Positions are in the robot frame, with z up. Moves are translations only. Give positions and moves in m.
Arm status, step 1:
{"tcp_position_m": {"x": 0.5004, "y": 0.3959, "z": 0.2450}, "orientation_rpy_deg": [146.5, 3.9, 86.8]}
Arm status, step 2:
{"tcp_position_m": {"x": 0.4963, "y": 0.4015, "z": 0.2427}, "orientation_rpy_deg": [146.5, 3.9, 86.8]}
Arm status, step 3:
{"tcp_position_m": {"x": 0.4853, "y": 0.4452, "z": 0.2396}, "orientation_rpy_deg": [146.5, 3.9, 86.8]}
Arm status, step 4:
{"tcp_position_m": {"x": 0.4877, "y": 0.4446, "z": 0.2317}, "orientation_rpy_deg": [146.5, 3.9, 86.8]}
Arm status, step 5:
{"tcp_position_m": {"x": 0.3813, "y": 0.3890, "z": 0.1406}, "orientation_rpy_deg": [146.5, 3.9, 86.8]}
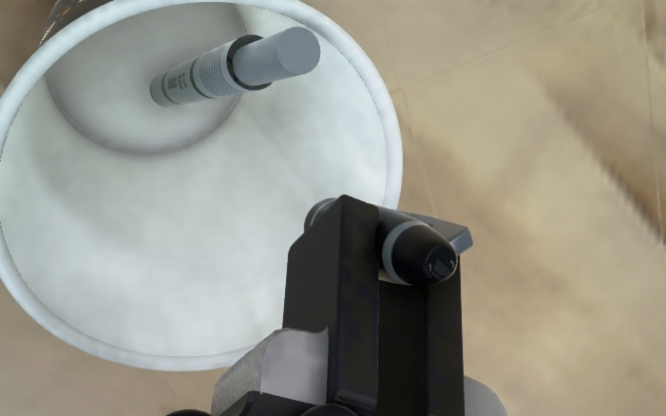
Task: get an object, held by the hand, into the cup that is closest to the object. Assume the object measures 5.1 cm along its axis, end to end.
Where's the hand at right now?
{"x": 0.3813, "y": 0.3890, "z": 0.1406}
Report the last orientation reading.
[146.5, 3.9, 86.8]
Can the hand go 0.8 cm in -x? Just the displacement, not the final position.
{"x": -0.0080, "y": 0.0000, "z": 0.0000}
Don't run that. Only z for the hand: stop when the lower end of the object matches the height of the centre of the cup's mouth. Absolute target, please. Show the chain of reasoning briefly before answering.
Now at {"x": 0.3813, "y": 0.3890, "z": 0.1406}
Move by {"x": 0.0000, "y": 0.0000, "z": -0.0116}
x: 0.3813 + 0.0000 = 0.3813
y: 0.3890 + 0.0000 = 0.3890
z: 0.1406 - 0.0116 = 0.1290
=> {"x": 0.3813, "y": 0.3890, "z": 0.1290}
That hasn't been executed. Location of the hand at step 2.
{"x": 0.4963, "y": 0.4015, "z": 0.2427}
